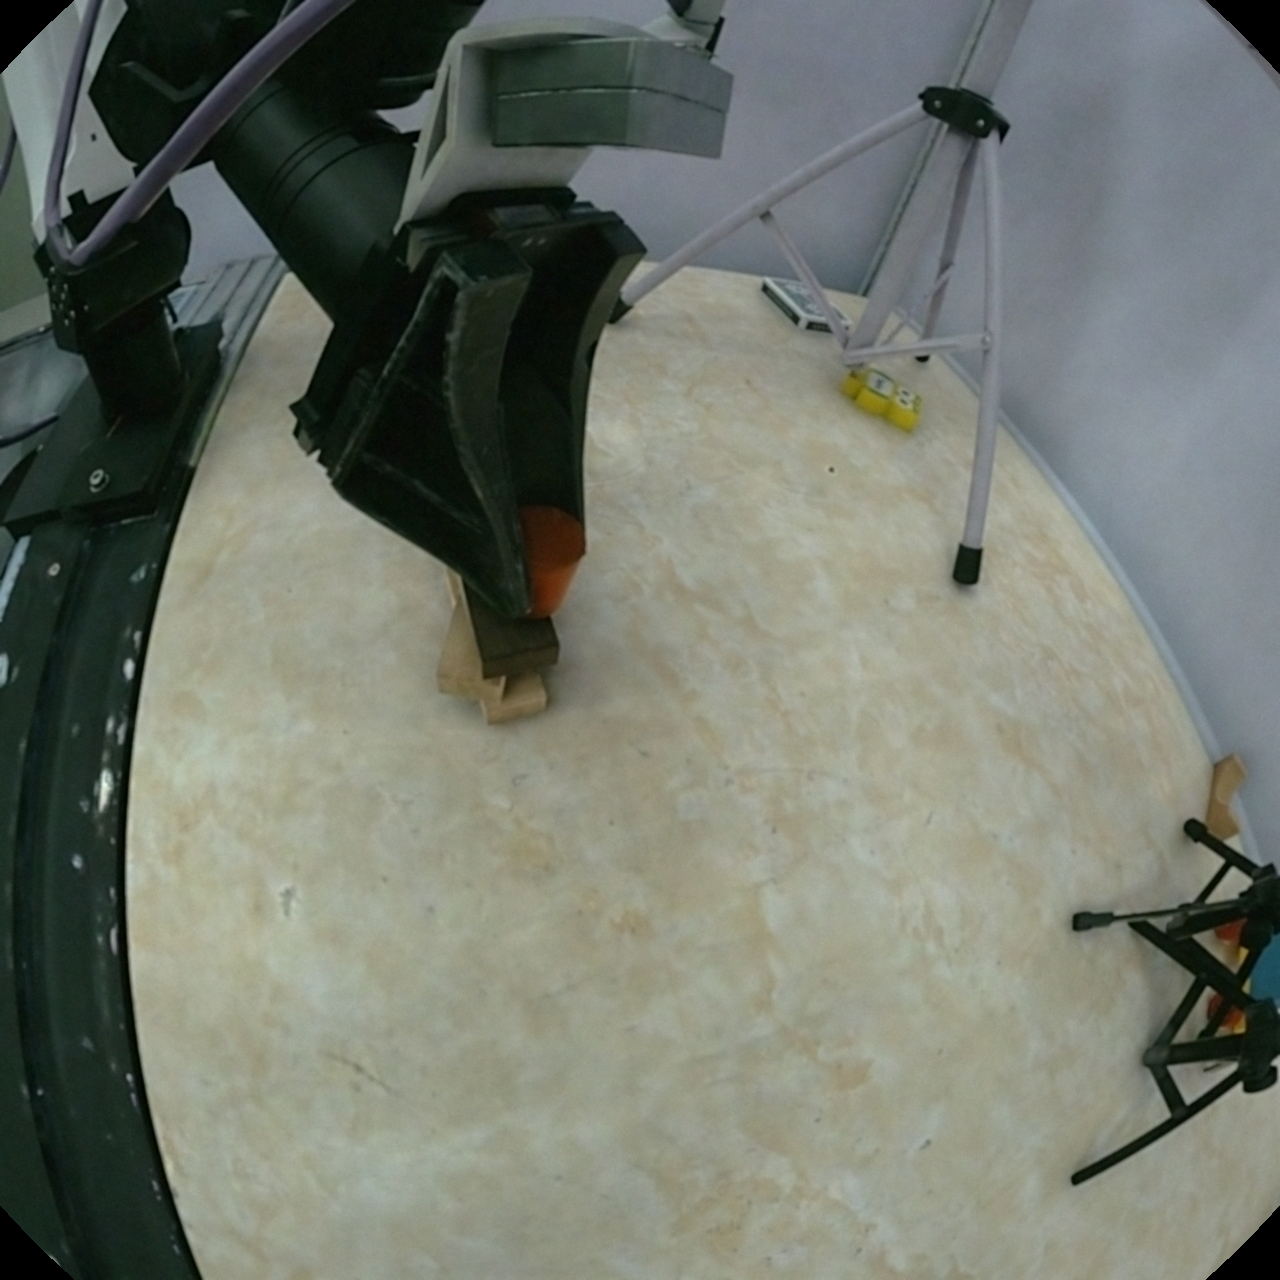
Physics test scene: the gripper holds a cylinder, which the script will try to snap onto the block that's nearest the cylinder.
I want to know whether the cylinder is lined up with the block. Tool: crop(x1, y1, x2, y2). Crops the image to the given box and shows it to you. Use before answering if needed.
crop(410, 480, 670, 740)
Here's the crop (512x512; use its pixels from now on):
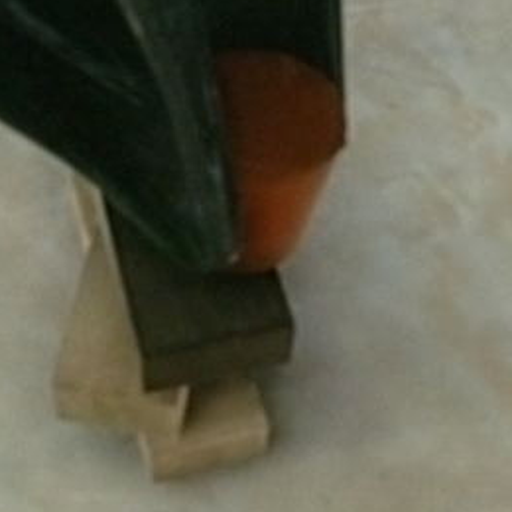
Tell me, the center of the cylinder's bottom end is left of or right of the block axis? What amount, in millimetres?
right, 10 mm
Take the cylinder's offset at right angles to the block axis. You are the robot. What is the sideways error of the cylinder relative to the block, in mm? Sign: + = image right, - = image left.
+10 mm
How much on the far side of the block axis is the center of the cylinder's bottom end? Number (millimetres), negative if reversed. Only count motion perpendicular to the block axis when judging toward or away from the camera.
-2
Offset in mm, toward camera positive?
2 mm
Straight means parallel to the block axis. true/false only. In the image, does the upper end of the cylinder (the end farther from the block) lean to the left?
false
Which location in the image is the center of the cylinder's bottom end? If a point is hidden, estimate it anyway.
(233, 211)
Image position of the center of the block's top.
(182, 213)
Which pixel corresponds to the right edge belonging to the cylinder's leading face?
(307, 221)
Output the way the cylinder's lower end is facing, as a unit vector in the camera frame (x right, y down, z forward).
[-0.34, 0.55, 0.76]
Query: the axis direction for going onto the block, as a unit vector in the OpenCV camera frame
[-0.19, 0.53, 0.82]
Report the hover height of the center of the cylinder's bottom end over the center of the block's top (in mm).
4 mm
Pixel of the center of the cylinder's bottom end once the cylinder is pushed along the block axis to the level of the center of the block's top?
(232, 223)
